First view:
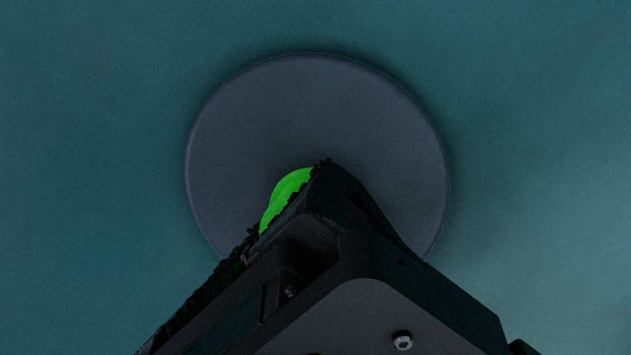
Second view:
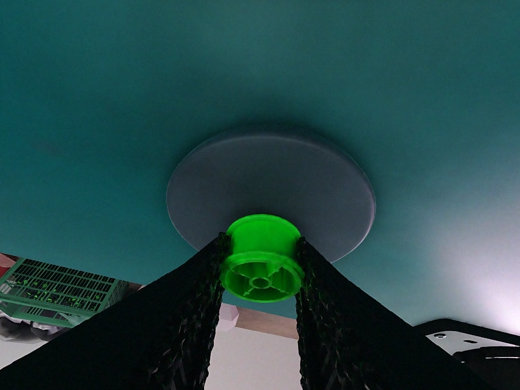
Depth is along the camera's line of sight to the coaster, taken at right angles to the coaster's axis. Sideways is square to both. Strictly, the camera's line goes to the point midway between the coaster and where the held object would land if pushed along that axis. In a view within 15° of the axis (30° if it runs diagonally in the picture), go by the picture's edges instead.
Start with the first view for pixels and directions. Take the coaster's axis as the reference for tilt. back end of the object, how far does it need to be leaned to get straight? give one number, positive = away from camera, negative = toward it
-2.5°
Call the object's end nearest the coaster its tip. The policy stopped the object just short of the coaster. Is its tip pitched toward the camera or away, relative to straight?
Its tip is pitched toward the camera.
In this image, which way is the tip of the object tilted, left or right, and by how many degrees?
Left, 4.7 degrees
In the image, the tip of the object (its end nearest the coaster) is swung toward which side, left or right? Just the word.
left
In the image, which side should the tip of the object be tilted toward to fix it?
Right
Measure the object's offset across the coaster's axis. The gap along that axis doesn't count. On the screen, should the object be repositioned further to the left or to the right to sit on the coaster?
It should be repositioned further to the left.
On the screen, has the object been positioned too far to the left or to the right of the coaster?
It has been positioned too far to the right.
